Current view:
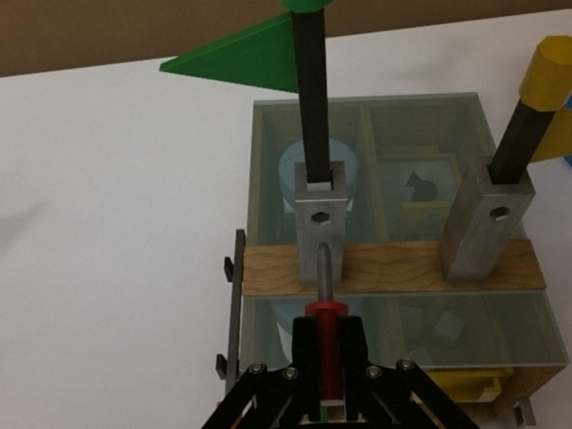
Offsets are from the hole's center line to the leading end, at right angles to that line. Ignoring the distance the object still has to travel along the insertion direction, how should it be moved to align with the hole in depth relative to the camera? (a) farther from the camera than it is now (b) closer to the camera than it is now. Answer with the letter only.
b
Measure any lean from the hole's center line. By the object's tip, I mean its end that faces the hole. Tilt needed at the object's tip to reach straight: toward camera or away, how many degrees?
Away, 5°
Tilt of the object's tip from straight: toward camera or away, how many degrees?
Toward, 5°
